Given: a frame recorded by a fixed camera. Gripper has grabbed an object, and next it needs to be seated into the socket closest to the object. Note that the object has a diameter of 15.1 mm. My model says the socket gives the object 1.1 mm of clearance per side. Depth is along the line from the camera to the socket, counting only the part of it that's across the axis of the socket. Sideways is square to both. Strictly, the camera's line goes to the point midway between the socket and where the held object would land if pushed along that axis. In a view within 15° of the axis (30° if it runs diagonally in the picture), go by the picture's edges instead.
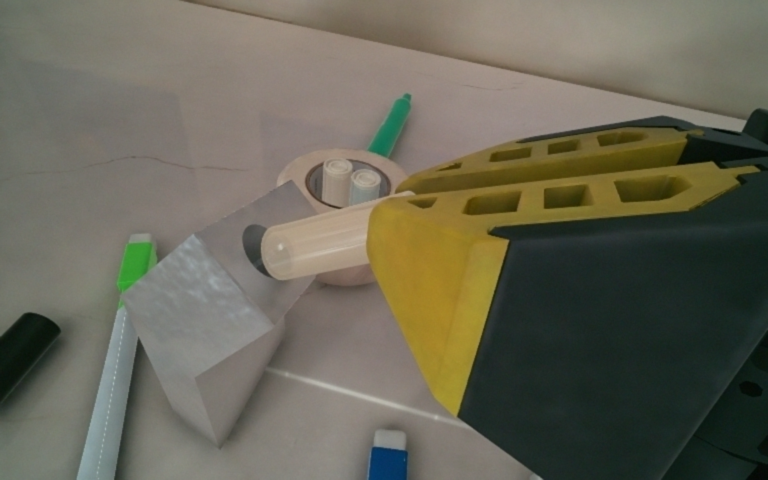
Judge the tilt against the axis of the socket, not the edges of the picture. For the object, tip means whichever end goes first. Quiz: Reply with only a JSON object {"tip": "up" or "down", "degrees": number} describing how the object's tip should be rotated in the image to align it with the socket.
{"tip": "down", "degrees": 18}
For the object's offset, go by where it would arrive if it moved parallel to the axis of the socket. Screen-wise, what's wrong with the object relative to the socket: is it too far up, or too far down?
It's too far down on the screen.
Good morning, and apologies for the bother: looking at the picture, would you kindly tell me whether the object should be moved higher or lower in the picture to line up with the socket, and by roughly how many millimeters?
Higher, by 2 mm
